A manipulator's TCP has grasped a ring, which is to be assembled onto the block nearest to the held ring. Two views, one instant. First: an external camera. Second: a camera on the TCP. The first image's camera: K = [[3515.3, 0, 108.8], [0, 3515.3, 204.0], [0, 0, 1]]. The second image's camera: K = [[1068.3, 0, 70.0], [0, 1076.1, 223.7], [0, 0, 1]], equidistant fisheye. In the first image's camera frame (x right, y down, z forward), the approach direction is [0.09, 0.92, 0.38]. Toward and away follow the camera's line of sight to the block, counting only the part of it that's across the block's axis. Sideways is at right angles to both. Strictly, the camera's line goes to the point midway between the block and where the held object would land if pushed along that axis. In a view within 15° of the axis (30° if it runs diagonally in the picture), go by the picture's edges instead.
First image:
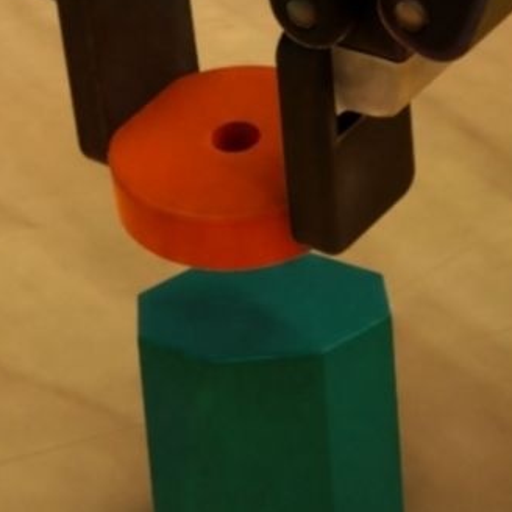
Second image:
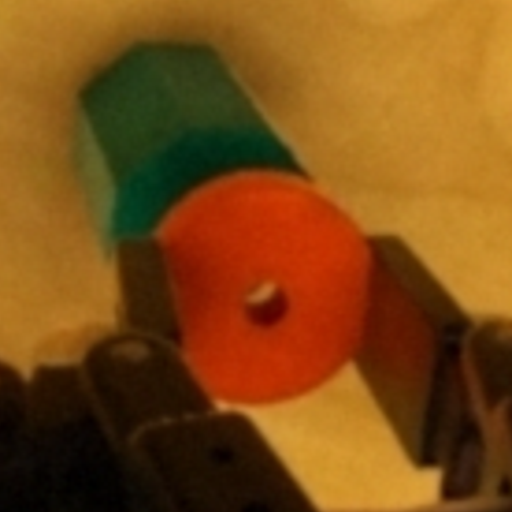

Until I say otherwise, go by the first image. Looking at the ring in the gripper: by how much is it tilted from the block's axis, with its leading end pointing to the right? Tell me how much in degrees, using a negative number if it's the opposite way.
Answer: 2
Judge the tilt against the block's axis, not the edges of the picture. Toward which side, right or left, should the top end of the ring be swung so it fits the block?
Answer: right
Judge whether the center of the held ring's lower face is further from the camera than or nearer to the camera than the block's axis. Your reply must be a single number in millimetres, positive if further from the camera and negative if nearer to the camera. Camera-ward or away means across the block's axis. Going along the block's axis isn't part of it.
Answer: 0.7
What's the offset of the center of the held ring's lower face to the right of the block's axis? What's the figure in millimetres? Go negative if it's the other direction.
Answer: -1.8
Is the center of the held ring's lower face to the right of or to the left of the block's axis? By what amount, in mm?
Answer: 1.8 mm left
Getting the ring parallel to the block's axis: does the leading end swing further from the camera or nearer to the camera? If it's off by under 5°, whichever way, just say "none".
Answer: Nearer
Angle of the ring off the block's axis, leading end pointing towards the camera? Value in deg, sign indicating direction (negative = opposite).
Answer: -16
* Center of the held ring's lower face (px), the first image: [241, 192]
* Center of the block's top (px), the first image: [262, 303]
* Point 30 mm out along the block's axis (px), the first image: [247, 114]
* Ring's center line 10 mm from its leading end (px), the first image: [234, 138]
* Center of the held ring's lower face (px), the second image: [253, 278]
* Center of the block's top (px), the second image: [212, 224]
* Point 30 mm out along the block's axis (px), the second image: [266, 329]
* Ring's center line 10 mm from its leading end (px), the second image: [265, 303]
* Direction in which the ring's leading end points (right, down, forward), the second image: [-0.03, -0.33, 0.94]
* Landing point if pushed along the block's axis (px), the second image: [222, 220]
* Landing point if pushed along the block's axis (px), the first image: [250, 302]
